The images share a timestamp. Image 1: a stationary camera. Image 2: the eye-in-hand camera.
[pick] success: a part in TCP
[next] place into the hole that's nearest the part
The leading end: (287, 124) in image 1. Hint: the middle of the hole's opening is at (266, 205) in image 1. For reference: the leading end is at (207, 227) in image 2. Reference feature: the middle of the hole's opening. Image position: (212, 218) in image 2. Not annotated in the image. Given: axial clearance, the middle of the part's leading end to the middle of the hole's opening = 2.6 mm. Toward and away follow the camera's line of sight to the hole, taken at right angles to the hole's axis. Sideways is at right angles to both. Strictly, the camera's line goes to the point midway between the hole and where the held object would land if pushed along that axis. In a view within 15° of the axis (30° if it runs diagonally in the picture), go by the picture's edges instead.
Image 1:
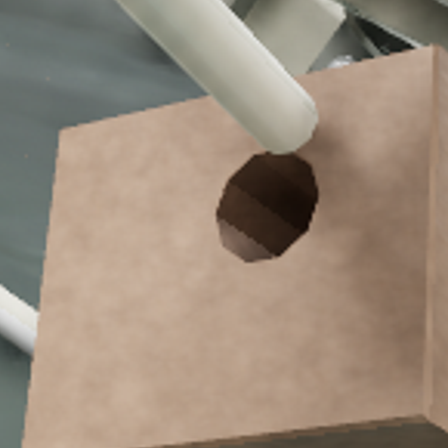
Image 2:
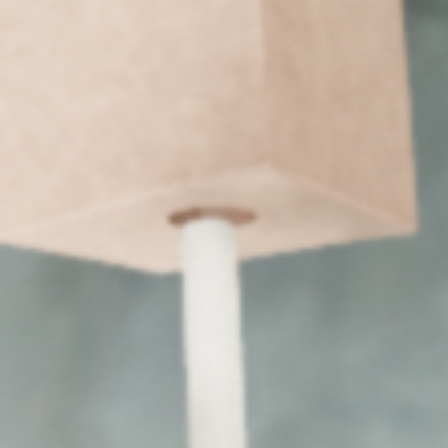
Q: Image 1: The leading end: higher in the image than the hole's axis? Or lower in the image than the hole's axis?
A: Higher
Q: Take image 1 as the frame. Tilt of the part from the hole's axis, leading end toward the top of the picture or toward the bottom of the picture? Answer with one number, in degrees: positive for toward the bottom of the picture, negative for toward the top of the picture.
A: +5
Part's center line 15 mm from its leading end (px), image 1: (191, 23)
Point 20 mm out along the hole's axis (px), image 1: (116, 98)
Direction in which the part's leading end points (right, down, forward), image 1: [0.45, 0.46, 0.76]
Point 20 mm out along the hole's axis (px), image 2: (219, 400)
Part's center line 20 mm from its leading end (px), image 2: (216, 418)
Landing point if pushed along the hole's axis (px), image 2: (206, 203)
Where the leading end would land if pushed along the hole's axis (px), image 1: (304, 138)
